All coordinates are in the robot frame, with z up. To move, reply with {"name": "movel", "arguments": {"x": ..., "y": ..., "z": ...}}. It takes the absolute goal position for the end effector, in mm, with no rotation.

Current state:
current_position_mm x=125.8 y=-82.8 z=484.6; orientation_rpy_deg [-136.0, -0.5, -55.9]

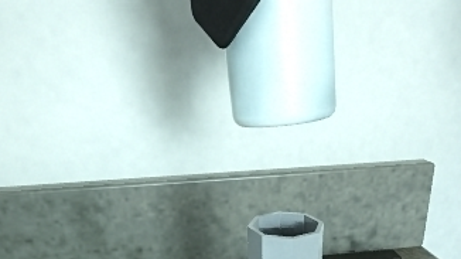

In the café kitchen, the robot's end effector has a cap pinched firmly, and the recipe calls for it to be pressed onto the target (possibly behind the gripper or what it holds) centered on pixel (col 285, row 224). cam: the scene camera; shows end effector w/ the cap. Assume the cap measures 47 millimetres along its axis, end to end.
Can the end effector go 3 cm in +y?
{"name": "movel", "arguments": {"x": 125.8, "y": -52.8, "z": 484.6}}
